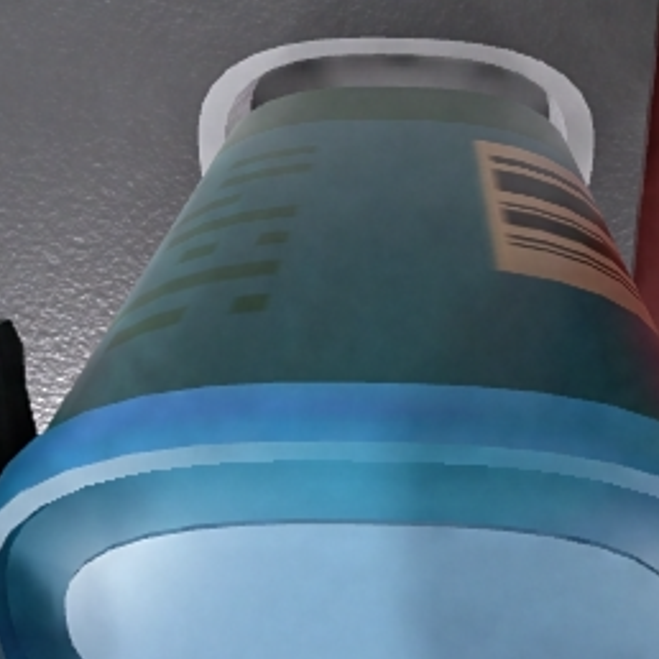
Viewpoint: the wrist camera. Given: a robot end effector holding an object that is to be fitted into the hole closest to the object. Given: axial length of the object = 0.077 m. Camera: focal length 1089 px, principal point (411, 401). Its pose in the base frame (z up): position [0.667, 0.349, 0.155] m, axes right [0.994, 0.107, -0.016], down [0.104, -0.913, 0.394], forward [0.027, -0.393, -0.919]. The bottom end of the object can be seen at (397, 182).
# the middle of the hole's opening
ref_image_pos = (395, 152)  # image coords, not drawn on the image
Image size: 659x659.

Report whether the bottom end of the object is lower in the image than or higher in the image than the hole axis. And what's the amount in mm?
lower, 1.8 mm
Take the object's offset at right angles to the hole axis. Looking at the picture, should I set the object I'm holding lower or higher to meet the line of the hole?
higher
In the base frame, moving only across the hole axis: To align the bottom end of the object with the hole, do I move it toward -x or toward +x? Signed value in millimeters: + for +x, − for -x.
-0.6
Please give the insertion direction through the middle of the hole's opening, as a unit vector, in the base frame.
[0.00, 0.00, -1.00]
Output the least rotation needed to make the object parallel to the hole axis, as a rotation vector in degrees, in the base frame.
[-4, -1, 0]
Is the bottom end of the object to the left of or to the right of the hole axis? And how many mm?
right, 0.4 mm
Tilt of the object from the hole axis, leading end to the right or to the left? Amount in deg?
left, 1°
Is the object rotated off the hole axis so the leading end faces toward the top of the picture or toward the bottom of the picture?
up
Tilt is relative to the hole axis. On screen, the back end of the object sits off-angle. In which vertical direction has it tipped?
Down
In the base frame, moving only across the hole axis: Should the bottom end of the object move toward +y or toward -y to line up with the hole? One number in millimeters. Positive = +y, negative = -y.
1.7
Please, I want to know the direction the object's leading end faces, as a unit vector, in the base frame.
[-0.02, 0.07, -1.00]
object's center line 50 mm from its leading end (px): (385, 382)
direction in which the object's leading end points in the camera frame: [0.00, -0.46, 0.89]
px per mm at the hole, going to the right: 8.5
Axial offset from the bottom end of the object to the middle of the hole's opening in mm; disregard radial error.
Unclear when looking along the axis: roughly 0 to 14 mm. A side view would settle it.
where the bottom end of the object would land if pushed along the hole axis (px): (399, 167)
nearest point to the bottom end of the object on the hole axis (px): (393, 166)
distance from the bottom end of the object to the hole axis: 1.8 mm
